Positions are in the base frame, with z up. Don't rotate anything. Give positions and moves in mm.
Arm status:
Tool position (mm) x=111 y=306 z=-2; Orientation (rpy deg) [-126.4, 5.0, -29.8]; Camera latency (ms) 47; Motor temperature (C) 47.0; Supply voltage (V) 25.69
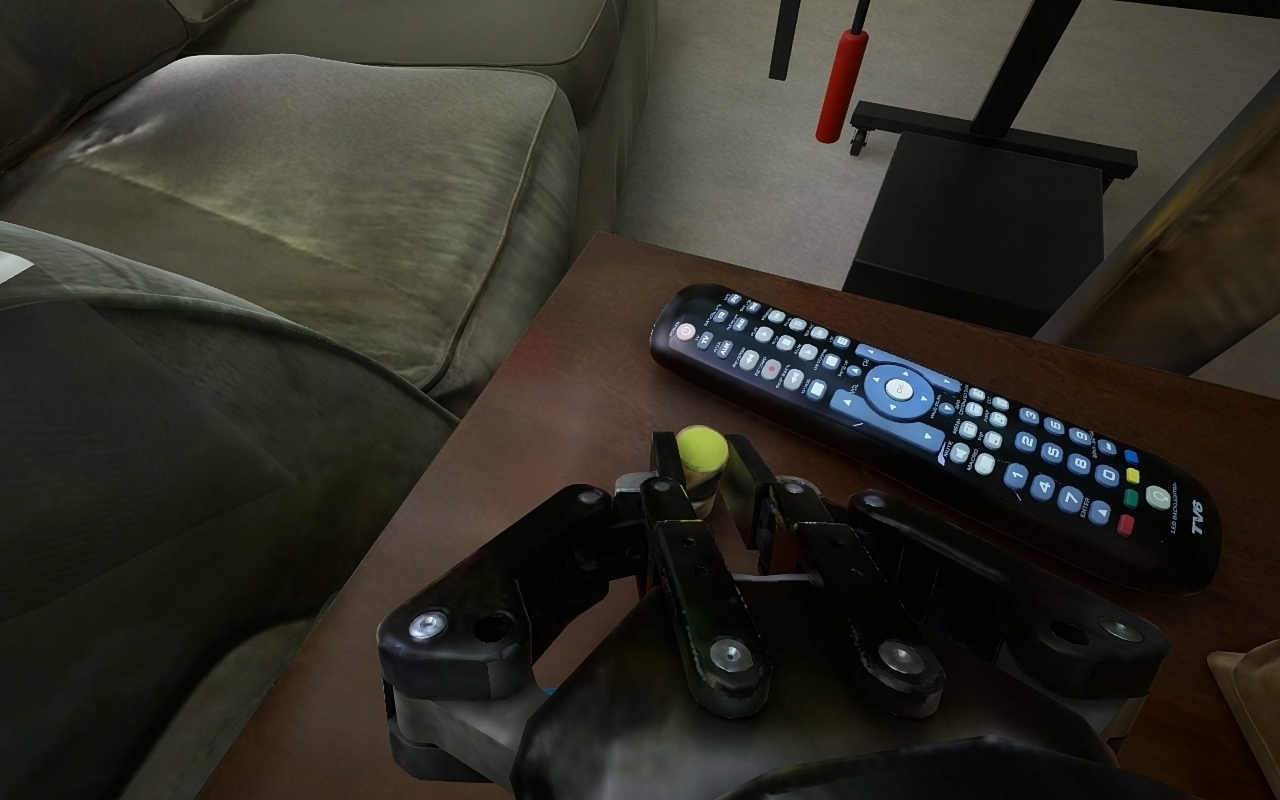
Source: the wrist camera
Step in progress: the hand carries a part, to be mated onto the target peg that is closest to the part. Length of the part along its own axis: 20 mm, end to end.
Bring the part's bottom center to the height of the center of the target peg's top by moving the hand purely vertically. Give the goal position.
x=111 y=306 z=-4
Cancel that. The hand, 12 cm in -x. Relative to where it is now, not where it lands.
x=-120 y=0 z=0
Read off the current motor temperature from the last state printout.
47.0 C
